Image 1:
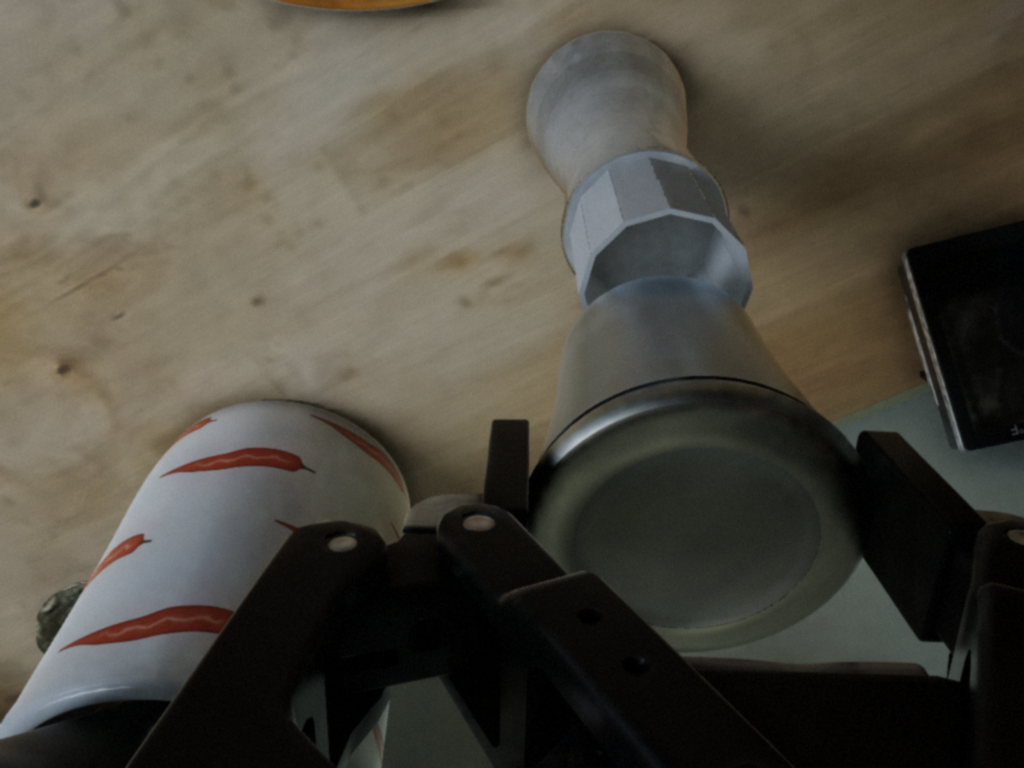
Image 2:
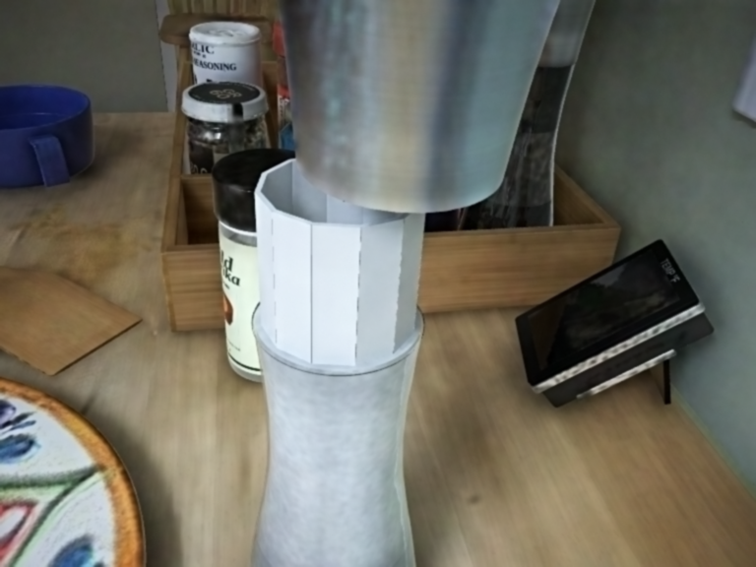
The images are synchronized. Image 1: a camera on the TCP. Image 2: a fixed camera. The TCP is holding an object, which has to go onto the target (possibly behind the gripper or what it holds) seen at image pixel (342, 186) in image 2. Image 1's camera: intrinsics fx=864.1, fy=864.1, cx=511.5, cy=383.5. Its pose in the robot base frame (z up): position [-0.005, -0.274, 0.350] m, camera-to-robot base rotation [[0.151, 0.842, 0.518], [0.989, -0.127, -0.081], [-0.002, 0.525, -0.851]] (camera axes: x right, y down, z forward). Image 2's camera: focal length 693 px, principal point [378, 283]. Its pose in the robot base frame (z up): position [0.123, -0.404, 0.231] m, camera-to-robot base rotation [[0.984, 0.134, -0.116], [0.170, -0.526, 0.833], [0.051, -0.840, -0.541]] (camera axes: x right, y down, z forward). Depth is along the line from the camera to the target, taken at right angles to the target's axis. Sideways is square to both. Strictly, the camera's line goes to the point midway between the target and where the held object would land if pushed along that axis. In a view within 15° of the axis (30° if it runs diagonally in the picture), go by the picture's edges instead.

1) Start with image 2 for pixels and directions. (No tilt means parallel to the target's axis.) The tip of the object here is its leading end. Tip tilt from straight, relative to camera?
3° away from the camera.

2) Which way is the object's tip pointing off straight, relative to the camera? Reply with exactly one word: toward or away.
away

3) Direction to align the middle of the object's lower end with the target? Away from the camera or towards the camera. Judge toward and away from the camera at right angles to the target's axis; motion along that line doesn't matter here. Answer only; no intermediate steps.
Away

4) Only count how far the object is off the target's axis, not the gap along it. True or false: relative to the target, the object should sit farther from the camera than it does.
True
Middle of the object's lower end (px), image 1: [659, 363]
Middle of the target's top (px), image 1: [665, 291]
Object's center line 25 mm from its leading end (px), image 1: [671, 423]
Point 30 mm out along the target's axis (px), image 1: [686, 351]
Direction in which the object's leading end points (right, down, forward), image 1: [0.04, -0.55, 0.84]
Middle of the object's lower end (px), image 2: [400, 162]
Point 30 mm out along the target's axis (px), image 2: [345, 62]
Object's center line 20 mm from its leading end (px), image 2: [407, 76]
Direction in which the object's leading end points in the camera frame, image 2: [-0.07, 0.81, 0.58]
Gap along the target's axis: 9.7 mm
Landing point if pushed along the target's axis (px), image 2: [397, 200]
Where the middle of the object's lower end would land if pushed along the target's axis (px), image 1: [654, 343]
